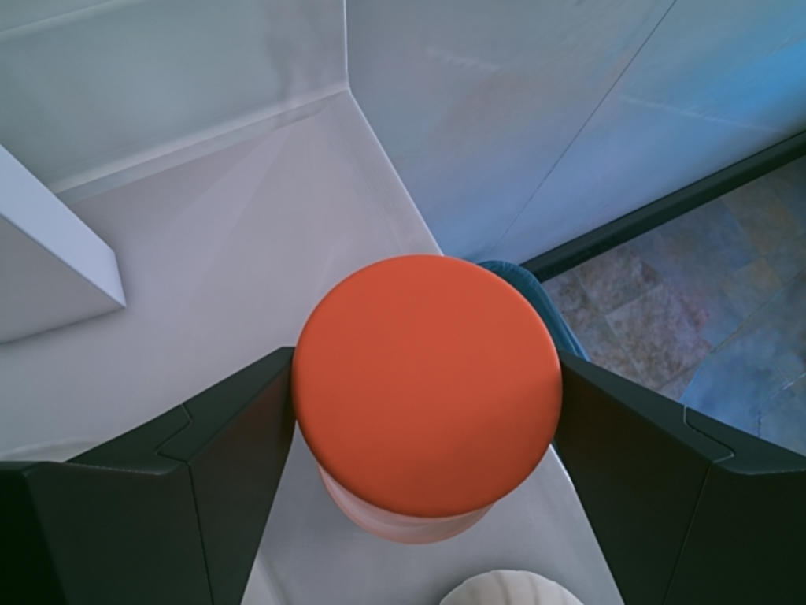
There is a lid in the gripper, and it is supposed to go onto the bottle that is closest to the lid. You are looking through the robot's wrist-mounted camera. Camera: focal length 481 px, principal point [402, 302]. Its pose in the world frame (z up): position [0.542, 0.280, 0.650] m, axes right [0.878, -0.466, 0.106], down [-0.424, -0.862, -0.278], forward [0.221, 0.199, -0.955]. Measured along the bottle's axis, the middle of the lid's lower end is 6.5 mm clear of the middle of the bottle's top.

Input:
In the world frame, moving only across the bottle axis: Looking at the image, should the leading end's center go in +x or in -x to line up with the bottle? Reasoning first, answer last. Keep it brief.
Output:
Move right ≈ -0.3 mm, along [0.88, -0.47, 0.00]
Move down in the image ≈ 9.5 mm, along [-0.47, -0.88, 0.00]
x: -0.3 × 0.88 + 9.5 × -0.47 = -4.7 mm
=> -x

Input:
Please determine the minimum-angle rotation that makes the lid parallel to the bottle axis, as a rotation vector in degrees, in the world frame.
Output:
[11, -1, 0]

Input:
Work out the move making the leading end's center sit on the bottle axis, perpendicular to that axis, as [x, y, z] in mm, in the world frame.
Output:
[-4.7, -8.3, 0.0]

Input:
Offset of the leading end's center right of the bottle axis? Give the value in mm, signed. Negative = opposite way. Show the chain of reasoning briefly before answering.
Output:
Leading end at [421, 392], bottle at [417, 434]
Gap along the axis ≈ 6.5 mm
Pushed straight on, it lands at [417, 394]
Its miss has a component of 1.1 px right
Scale that way ≈ 4.04 px/mm
Offset = 1.1 / 4.04 = 0.3 mm
=> 0.3

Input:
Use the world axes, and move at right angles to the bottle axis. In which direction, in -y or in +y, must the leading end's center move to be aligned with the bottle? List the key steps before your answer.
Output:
Move right ≈ -0.3 mm, along [0.88, -0.47, 0.00]
Move down in the image ≈ 9.5 mm, along [-0.47, -0.88, 0.00]
y: -0.3 × -0.47 + 9.5 × -0.88 = -8.2 mm
=> -y

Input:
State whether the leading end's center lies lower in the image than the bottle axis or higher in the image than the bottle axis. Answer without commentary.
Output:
Higher

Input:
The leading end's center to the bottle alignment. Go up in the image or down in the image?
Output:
Down

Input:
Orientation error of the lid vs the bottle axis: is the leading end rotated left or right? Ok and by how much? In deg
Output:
Right, 4°

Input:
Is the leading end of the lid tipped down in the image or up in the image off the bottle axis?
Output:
Down

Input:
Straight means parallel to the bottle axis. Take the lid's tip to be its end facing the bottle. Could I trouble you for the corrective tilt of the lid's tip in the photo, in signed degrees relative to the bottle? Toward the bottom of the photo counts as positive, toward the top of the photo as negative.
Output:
-10°

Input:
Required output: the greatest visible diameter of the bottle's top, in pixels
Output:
209 px

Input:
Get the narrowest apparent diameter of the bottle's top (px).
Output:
196 px

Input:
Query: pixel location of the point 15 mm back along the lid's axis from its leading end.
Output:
[426, 372]

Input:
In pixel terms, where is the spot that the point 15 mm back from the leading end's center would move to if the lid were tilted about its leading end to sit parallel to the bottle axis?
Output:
[432, 384]

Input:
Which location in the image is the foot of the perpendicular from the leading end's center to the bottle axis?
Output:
[420, 434]
